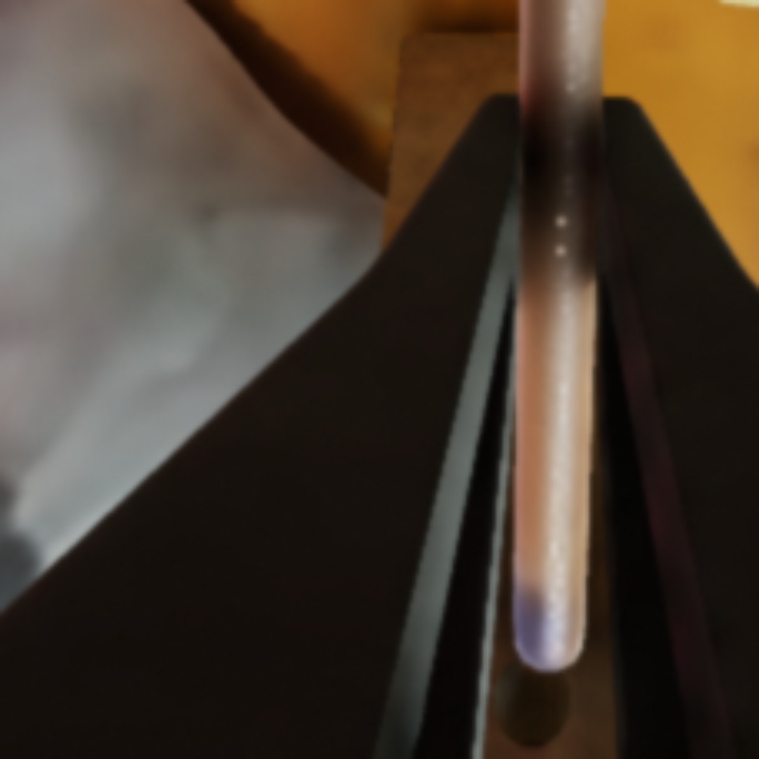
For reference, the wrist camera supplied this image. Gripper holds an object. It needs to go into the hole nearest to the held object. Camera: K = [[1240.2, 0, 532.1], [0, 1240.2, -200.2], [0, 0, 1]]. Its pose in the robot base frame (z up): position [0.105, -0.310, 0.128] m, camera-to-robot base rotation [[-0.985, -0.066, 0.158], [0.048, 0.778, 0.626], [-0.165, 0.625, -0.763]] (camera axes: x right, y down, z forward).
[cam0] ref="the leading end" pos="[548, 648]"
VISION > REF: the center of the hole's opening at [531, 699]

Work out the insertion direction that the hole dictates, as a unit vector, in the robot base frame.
[0.04, 1.00, 0.00]
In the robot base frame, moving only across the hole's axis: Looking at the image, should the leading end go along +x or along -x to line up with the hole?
+x
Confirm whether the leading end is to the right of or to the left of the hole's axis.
Right
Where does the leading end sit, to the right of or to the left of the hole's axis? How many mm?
1.8 mm right
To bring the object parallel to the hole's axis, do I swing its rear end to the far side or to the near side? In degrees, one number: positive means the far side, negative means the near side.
-22.1
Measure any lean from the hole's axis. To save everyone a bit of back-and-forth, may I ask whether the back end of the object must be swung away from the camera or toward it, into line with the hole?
Toward
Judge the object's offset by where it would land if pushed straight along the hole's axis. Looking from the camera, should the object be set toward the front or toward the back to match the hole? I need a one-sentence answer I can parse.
It should be set toward the front.
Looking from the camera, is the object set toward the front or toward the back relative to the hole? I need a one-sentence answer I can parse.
It is set toward the back.
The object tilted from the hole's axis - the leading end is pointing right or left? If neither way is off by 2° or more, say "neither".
neither
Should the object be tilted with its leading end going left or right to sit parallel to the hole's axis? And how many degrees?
1.0° right
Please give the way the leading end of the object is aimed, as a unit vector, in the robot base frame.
[0.00, 0.93, 0.37]
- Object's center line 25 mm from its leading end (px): [552, 453]
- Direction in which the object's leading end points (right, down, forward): [-0.01, 0.96, 0.29]
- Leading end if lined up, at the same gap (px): [531, 688]
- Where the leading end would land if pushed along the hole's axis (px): [548, 660]
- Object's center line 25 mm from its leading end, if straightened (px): [549, 553]
